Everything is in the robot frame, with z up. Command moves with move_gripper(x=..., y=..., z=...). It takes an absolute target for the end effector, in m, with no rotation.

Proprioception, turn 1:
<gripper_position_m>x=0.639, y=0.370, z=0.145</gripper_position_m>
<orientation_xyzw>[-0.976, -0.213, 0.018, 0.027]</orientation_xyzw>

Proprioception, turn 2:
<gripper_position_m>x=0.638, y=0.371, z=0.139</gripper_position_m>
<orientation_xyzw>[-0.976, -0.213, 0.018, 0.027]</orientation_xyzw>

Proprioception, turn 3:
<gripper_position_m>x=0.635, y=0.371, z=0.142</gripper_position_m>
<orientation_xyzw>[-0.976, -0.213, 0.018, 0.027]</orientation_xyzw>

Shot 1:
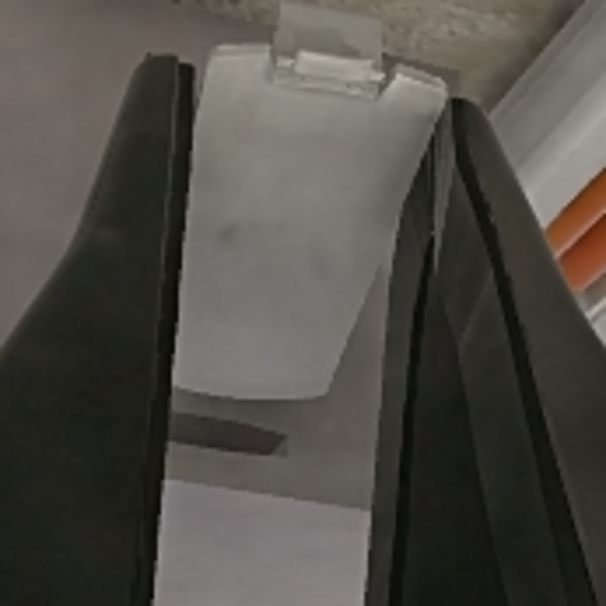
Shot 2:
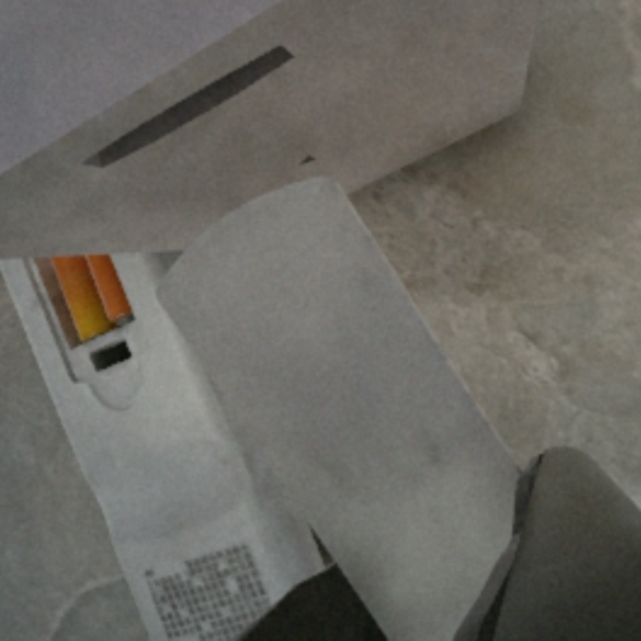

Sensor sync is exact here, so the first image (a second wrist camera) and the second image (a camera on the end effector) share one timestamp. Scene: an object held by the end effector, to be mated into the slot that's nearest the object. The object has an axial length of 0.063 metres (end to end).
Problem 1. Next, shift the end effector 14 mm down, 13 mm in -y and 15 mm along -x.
move_gripper(x=0.620, y=0.358, z=0.128)
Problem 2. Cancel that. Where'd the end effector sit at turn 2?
x=0.638, y=0.371, z=0.139
